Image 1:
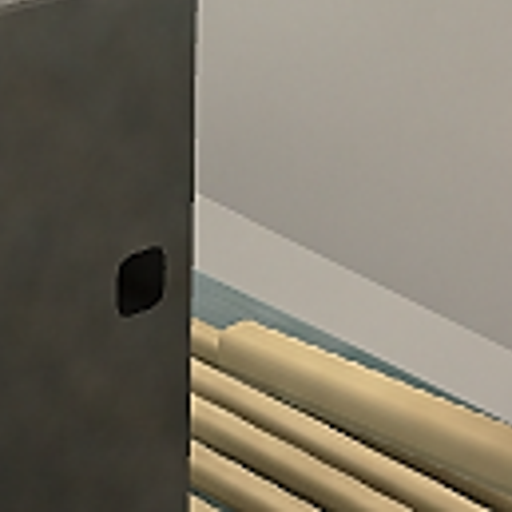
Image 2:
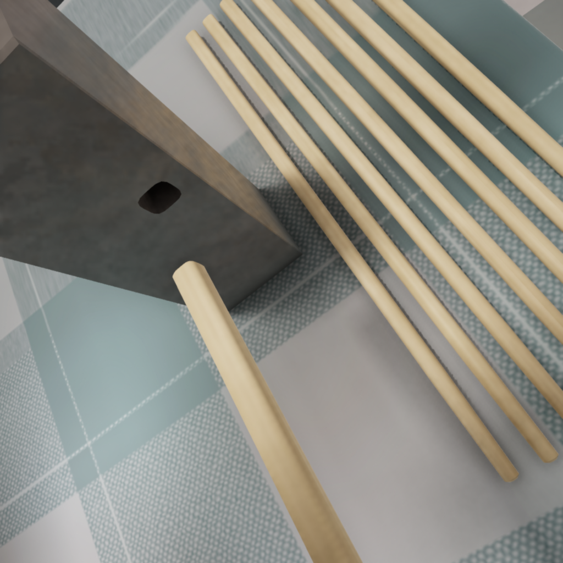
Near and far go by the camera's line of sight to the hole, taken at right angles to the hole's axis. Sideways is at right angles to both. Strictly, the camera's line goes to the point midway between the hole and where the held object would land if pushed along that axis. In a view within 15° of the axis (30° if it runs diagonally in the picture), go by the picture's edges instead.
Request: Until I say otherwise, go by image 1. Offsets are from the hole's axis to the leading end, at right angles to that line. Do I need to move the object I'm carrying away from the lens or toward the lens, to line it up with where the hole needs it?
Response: I need to move it away from the lens.
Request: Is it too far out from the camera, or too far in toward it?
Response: Too far in toward the camera, 2 mm.
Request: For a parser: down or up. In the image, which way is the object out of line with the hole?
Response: down
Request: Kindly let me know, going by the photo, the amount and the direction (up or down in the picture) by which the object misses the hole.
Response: Down, 2 mm
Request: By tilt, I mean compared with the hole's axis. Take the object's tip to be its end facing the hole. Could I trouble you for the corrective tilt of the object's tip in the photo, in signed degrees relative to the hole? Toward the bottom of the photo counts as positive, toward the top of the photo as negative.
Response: -3°
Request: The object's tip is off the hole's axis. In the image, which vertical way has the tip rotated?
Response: Down
